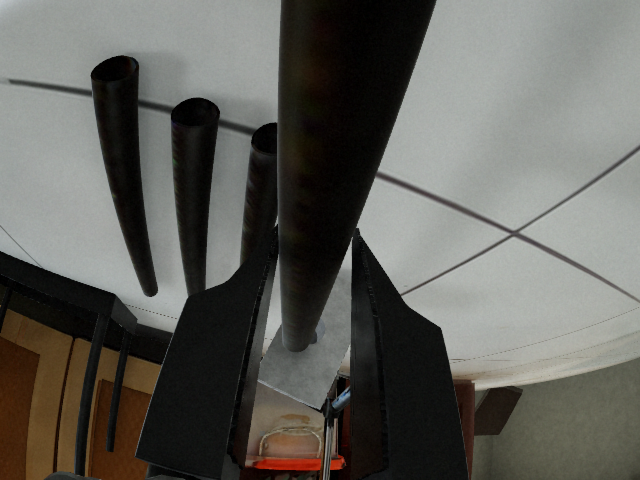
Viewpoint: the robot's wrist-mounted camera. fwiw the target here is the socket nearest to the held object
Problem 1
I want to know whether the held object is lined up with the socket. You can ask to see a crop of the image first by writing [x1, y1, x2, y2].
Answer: [240, 300, 340, 400]
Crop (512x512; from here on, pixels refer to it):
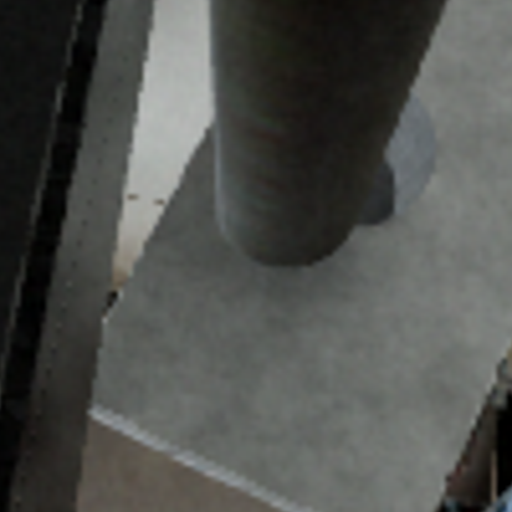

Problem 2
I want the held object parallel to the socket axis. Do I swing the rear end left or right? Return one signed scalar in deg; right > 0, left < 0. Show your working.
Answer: Leading end at (287, 201)
50 mm back along its center line: (303, 106)
If it were straight, that would be at (334, 116)
The difference has a component of 31.2 px left
At about 10.35 px/mm, that's 31.2 / 10.35 = 3.0 mm
Its rear end leans asin(3.0 / 50) = 3° that way, so its leading end points right
Final answer: 3

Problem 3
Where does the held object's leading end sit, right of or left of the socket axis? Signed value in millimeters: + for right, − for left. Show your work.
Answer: Leading end at (287, 201), socket at (351, 147)
Gap along the axis ≈ 3.3 mm
Pushed straight in, it lands at (285, 205)
Its miss has a component of 64.9 px left
Scale that way ≈ 7.7 px/mm
Offset = 64.9 / 7.7 = 8.4 mm
Final answer: -8.4

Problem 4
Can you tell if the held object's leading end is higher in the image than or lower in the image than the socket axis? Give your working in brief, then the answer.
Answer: Leading end at (287, 201), socket at (351, 147)
Gap along the axis ≈ 3.3 mm
Pushed straight in, it lands at (285, 205)
Its miss has a component of 60.9 px down in the image
Scale that way ≈ 7.49 px/mm
Offset = 60.9 / 7.49 = 8.1 mm
Final answer: lower

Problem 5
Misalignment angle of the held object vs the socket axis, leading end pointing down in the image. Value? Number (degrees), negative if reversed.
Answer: 1

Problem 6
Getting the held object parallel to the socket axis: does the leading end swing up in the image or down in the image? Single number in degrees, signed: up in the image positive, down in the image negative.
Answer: 1

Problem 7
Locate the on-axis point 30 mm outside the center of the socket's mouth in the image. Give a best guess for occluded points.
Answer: (385, 94)

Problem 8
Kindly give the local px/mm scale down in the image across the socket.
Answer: 7.4

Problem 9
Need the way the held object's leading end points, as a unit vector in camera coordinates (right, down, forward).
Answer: [-0.10, 0.49, 0.87]

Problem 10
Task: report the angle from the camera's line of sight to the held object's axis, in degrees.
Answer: 11

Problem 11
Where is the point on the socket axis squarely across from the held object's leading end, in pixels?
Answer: (354, 142)
